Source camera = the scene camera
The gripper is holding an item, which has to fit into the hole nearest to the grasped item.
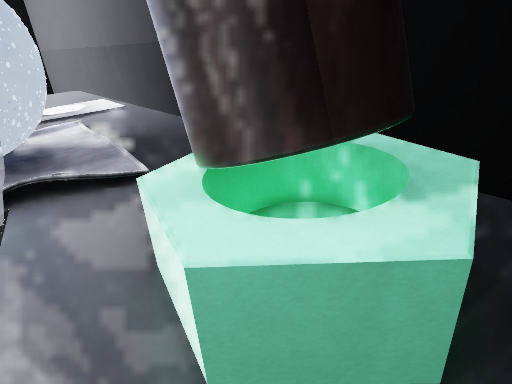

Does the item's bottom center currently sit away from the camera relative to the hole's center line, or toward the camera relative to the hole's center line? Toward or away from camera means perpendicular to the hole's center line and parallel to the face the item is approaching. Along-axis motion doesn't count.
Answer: Toward

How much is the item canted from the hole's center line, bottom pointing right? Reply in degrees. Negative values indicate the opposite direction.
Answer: 12

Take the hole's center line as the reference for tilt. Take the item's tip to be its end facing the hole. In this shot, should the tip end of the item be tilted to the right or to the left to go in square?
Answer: It should be tilted to the left.

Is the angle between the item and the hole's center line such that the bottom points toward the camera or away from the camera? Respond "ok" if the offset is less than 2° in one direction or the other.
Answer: Toward

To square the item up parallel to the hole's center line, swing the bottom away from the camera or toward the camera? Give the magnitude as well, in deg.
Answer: Away, 10°
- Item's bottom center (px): (300, 138)
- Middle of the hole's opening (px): (302, 169)
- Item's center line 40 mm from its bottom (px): (277, 31)
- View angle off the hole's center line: 68°
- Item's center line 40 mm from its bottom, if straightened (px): (299, 24)
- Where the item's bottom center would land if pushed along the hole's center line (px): (301, 173)
